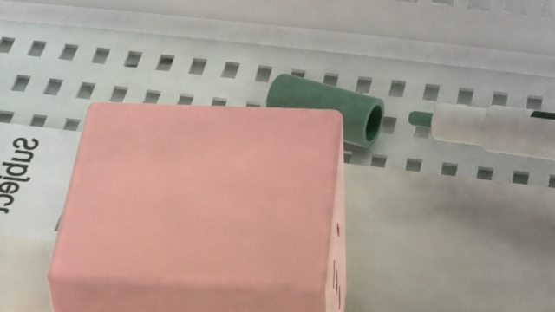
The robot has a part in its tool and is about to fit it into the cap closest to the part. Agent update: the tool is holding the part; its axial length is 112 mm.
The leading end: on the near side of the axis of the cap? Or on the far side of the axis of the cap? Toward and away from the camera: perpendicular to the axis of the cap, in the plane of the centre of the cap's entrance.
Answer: Near side

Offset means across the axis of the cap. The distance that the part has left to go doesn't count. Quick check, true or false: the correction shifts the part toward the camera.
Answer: False

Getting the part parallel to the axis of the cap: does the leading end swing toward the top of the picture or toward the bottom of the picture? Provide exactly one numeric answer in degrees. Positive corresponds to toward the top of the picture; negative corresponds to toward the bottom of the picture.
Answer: +7

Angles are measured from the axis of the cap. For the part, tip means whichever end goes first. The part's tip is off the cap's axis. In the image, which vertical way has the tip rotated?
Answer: Down

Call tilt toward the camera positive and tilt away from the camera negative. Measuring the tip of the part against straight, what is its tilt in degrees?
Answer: -3°

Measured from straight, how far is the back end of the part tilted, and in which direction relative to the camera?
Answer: 3°, toward the camera

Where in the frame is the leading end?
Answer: [409, 117]

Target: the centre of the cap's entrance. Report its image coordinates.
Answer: [373, 123]

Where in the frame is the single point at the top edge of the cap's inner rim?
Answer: [378, 104]

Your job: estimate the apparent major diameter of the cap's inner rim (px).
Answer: 38

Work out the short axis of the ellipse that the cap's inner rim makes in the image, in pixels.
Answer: 13

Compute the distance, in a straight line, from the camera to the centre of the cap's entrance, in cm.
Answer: 54.6 cm

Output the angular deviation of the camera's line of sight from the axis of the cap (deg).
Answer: 70

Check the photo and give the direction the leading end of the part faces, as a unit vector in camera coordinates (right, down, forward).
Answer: [-0.89, -0.13, 0.44]

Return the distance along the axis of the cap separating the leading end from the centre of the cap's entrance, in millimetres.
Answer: 12

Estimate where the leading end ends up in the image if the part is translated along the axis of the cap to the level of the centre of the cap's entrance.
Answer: [368, 106]
